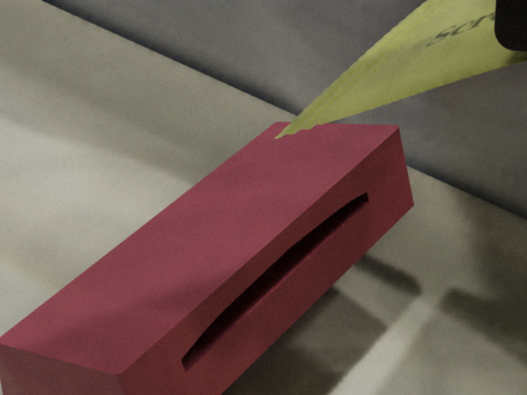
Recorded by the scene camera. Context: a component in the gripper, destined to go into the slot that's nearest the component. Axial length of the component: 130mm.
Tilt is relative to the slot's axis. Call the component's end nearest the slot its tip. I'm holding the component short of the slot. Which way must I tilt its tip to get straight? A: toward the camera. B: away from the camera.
A

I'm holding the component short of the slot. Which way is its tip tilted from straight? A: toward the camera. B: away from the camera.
B

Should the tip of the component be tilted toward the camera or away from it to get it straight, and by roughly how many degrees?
Toward the camera, 2°

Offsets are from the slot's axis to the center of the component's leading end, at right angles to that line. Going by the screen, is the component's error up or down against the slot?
The error is up on the screen.

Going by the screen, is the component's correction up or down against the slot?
The correction is down on the screen.

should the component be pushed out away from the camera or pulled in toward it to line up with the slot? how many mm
pushed out away from the camera, 3.3 mm

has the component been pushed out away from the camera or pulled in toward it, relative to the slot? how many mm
pulled in toward the camera, 3.3 mm

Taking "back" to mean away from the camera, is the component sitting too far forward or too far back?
too far forward

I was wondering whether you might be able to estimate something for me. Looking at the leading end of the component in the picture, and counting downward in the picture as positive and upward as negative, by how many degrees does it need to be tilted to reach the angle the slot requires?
-13°

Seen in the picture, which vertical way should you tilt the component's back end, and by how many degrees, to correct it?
Down, 13°

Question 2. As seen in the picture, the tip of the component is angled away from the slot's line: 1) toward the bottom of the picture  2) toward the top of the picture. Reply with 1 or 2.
1
